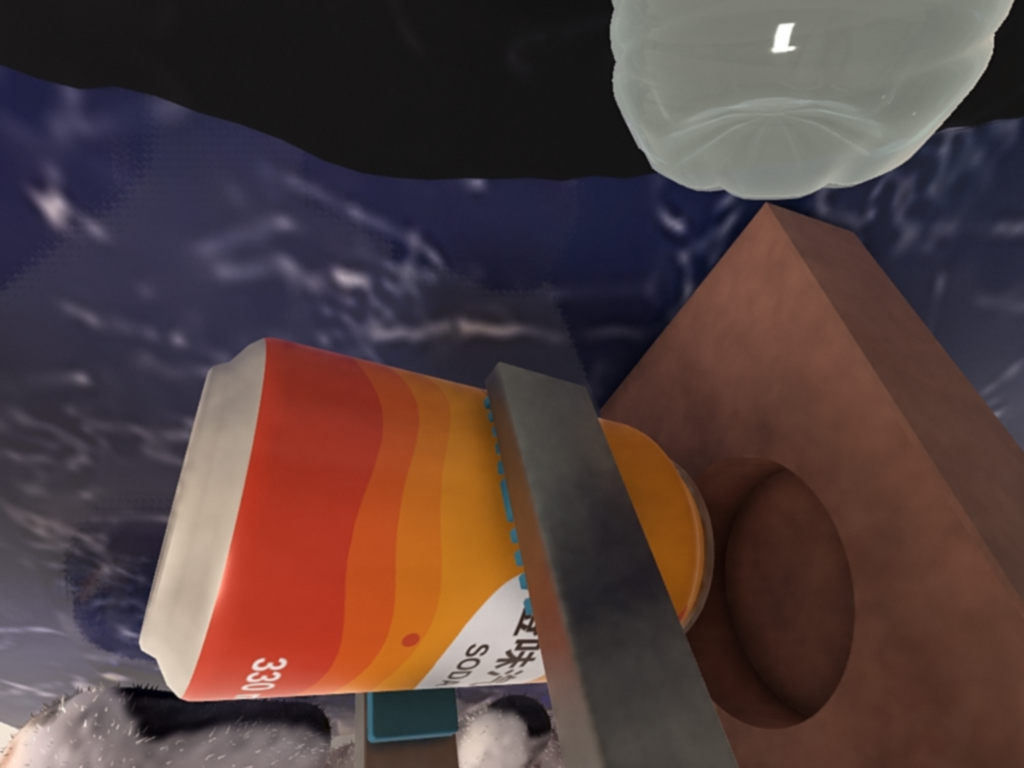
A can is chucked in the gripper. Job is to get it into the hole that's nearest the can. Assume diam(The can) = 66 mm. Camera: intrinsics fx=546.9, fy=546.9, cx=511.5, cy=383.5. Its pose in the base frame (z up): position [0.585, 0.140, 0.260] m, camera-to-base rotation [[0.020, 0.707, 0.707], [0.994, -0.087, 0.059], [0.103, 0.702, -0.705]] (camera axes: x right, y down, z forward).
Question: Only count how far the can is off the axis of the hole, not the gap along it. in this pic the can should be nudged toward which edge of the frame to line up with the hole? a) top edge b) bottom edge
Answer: b

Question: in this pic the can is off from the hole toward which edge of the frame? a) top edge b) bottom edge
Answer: a

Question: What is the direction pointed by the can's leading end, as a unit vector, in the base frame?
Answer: [0.52, 0.85, -0.10]

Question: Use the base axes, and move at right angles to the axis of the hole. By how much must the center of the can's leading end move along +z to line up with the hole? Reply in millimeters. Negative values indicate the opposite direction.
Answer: 14

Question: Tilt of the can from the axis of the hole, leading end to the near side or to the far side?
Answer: Far side

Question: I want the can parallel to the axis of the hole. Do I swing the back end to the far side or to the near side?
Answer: Far side

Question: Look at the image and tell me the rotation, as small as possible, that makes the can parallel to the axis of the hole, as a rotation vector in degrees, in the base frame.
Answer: [5, -2, 10]

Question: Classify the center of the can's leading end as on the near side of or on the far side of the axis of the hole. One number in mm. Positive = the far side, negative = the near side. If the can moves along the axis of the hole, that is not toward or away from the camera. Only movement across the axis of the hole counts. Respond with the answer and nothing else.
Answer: 16

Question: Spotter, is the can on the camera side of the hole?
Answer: No

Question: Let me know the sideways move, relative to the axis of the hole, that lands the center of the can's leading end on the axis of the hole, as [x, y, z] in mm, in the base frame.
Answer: [-9.6, 3.7, 14.0]
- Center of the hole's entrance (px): [739, 580]
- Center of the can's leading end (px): [636, 545]
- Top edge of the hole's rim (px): [734, 455]
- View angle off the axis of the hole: 48 degrees
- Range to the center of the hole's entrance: 16.8 cm
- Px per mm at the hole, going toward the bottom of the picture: 3.9
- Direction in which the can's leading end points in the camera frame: [0.85, 0.22, 0.49]

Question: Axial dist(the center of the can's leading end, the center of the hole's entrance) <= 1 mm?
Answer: No
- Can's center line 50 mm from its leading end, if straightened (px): [469, 530]
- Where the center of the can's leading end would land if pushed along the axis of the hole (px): [700, 551]
